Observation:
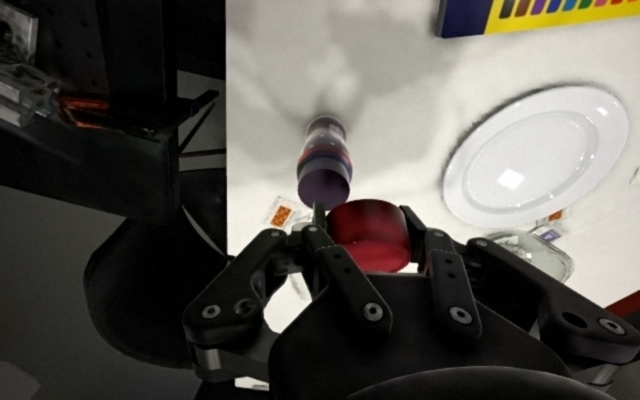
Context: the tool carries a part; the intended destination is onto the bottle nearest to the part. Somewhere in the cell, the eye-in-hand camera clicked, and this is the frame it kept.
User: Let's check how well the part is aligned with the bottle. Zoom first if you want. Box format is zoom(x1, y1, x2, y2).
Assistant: zoom(280, 140, 480, 340)
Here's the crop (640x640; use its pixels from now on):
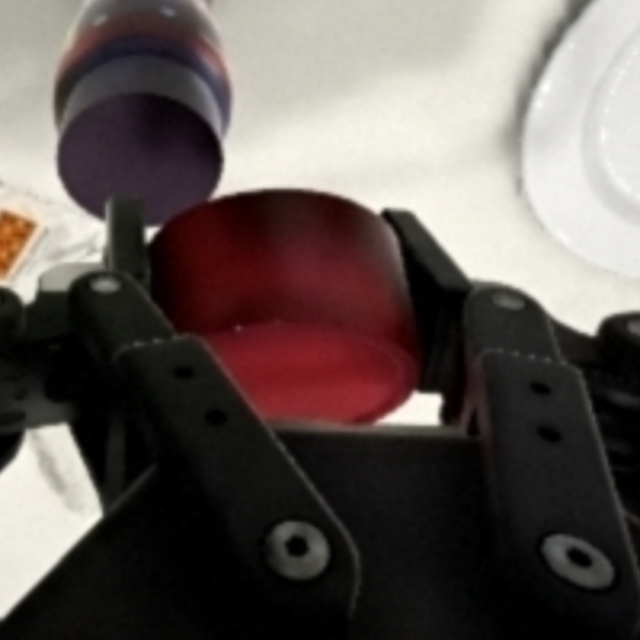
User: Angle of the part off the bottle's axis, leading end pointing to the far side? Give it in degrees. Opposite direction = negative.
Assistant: -12
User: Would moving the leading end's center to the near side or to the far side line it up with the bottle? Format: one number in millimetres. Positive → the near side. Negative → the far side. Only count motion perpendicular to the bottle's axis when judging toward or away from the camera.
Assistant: -1.2
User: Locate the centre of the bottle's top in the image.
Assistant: (139, 165)
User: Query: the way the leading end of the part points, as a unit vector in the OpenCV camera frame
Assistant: [0.05, -0.77, 0.64]
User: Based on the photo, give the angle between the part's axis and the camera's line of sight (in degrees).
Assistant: 56°
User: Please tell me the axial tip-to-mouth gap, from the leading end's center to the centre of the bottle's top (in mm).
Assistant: 39.7 mm
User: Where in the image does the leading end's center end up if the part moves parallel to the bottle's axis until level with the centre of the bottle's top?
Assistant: (248, 154)
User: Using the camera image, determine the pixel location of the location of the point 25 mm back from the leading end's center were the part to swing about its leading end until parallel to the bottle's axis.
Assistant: (281, 363)
